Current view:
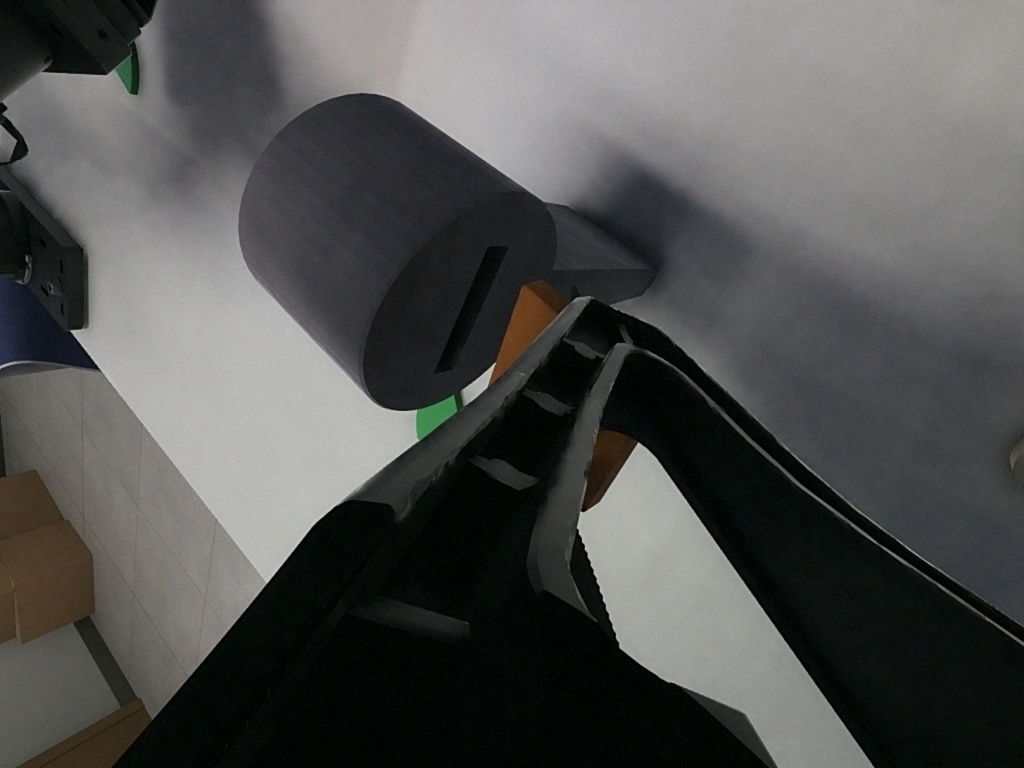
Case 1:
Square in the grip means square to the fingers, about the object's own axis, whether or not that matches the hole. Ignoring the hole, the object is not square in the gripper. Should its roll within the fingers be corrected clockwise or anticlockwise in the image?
Clockwise
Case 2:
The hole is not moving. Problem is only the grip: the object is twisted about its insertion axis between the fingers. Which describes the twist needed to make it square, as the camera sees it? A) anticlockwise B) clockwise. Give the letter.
B
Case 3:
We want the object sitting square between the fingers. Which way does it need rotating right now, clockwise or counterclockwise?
It needs rotating clockwise, by 11°.
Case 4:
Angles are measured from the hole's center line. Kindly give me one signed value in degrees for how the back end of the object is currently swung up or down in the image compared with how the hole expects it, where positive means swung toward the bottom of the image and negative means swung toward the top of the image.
+3°
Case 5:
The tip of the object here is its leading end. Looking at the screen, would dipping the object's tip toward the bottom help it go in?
Yes
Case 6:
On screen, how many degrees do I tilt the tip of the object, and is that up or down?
3°, down
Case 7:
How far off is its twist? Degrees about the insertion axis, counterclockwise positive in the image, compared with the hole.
+12
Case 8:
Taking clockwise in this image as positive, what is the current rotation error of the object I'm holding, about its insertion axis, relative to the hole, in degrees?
-12°
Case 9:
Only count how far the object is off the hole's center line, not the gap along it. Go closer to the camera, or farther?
Farther.
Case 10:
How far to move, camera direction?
6.7 mm away from the camera.
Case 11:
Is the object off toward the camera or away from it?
toward
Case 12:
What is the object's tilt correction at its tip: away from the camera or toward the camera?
The tip needs 4° toward the camera.
